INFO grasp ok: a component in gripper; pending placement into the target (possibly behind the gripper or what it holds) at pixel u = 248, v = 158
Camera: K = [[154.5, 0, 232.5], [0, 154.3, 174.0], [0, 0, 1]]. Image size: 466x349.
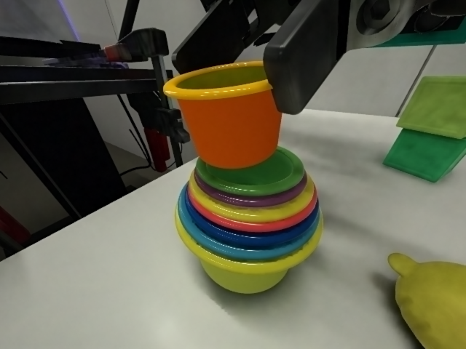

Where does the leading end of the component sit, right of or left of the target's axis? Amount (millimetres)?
left, 6 mm

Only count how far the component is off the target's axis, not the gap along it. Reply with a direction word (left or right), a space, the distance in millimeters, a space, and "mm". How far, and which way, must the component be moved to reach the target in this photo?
right 6 mm

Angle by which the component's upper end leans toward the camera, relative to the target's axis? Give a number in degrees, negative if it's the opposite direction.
10

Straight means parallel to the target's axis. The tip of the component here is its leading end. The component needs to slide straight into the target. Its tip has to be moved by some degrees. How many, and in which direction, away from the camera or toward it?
10 degrees, toward the camera.

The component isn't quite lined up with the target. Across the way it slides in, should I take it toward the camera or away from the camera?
toward

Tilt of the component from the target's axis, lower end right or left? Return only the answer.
right

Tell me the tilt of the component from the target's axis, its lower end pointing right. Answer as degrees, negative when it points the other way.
6
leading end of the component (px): [237, 146]
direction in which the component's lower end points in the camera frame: [0.11, 0.74, 0.67]
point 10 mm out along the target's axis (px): [249, 140]
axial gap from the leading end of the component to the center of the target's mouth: 5 mm
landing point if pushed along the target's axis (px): [236, 154]
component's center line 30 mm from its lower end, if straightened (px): [237, 81]
